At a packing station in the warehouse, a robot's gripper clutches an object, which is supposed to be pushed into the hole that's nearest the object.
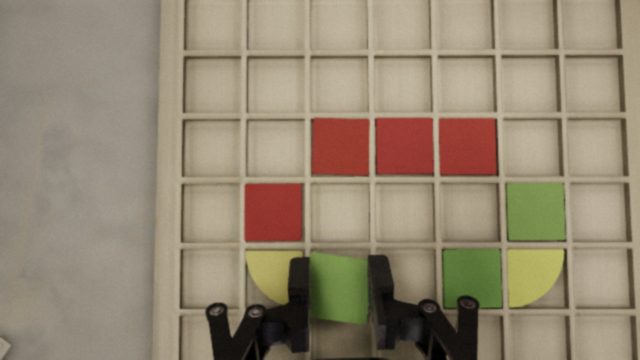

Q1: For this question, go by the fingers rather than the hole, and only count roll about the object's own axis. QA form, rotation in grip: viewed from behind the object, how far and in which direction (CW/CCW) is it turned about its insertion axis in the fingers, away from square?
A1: 9.4° CW
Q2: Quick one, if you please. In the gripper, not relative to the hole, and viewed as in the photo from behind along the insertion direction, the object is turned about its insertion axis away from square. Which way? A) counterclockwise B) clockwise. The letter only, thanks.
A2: B
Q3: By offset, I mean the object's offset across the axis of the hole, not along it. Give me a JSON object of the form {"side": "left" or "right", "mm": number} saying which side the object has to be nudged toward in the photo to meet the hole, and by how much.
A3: {"side": "right", "mm": 1.8}
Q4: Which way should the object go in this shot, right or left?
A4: It should go right.
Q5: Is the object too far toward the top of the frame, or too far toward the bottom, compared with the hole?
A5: Too far toward the bottom
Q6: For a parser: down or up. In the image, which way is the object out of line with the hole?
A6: down
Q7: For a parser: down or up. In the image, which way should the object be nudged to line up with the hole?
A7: up
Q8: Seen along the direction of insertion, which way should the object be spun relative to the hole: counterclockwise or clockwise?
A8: It should be spun counterclockwise.
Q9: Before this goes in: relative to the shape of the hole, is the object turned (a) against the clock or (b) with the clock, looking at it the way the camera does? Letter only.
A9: b
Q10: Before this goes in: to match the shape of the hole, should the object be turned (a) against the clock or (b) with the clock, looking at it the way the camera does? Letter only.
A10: a
